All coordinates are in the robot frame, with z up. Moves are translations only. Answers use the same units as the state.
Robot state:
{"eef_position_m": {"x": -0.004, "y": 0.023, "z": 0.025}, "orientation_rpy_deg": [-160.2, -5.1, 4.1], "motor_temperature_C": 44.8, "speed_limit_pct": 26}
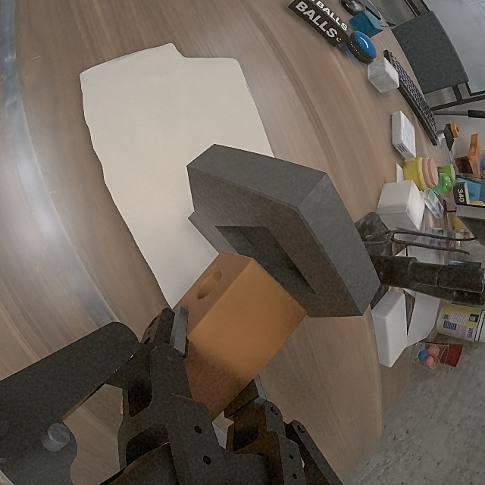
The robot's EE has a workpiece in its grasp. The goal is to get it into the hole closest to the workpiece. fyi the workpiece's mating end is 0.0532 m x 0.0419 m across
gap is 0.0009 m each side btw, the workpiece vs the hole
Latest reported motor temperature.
44.8 C

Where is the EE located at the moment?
{"x": -0.004, "y": 0.023, "z": 0.025}
